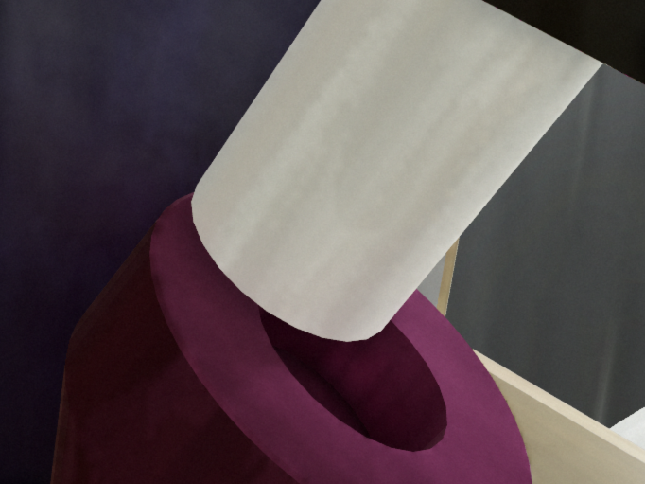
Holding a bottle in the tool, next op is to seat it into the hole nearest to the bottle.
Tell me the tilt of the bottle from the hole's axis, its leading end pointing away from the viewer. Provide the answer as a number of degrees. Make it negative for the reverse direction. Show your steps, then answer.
Leading end at (292, 254)
50 mm back along its center line: (456, 36)
If it were straight, that would be at (473, 41)
The difference has a component of 6.0 px toward the viewer
At about 1.52 px/mm, that's 6.0 / 1.52 = 3.9 mm
Its tail end leans asin(3.9 / 50) = 4° that way, so its leading end points away from the viewer
Answer: 4

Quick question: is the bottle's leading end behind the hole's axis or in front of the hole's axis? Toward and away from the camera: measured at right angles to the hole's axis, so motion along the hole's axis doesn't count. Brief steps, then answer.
Leading end at (292, 254), hole at (354, 355)
Gap along the axis ≈ 6.3 mm
Pushed straight in, it lands at (271, 278)
Its miss has a component of 2.7 px away from the viewer
Scale that way ≈ 2.55 px/mm
Offset = 2.7 / 2.55 = 1.1 mm
Answer: Behind

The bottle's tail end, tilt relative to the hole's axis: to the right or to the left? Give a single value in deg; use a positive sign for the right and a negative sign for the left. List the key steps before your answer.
Leading end at (292, 254)
50 mm back along its center line: (456, 36)
If it were straight, that would be at (473, 41)
The difference has a component of 15.2 px to the left
At about 6.24 px/mm, that's 15.2 / 6.24 = 2.4 mm
Its tail end leans asin(2.4 / 50) = 3° that way, so its leading end points to the right
Answer: -3
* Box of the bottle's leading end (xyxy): [190, 172, 388, 343]
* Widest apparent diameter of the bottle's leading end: 235 px
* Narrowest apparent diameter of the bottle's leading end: 116 px
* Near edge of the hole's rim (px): (318, 404)
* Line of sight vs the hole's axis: 63 degrees
